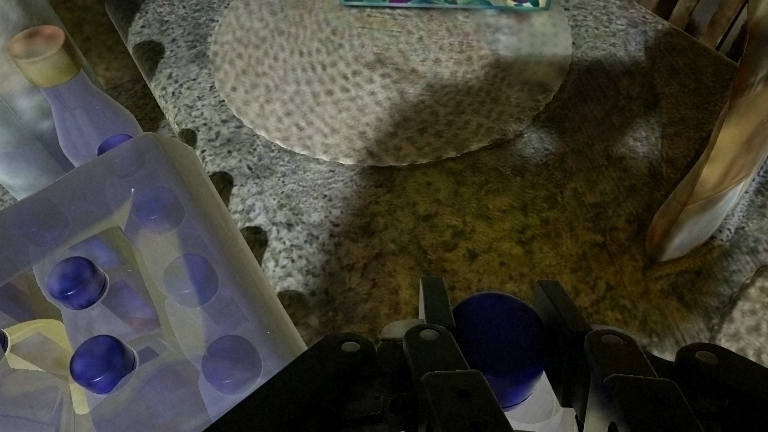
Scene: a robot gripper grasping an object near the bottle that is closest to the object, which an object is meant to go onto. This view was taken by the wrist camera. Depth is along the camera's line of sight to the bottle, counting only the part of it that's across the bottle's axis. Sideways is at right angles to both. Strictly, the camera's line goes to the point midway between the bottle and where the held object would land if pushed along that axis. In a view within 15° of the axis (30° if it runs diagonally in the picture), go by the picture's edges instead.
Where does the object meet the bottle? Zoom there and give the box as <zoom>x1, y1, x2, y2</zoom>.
<zoom>340, 132, 640, 432</zoom>
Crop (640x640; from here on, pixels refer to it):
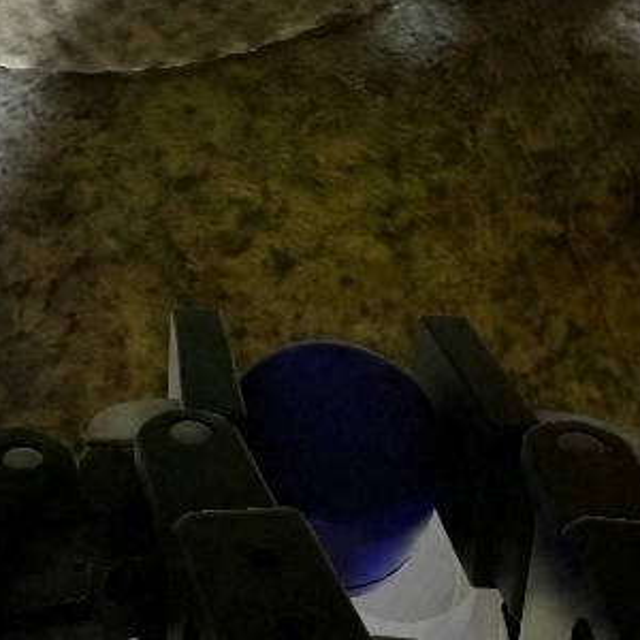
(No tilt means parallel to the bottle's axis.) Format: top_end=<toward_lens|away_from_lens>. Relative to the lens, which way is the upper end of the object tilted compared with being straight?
top_end=away_from_lens
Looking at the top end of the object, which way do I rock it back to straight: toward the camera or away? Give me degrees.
Toward the camera, 7°
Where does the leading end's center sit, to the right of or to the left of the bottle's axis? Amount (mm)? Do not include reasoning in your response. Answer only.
11.7 mm left
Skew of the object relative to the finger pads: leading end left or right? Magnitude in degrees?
1° right
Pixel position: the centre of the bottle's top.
[393, 528]
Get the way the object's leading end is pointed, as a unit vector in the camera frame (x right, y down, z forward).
[0.01, 0.67, 0.75]
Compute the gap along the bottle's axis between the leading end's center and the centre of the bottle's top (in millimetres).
5.1
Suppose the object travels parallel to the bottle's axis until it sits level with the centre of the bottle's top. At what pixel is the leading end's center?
[312, 506]
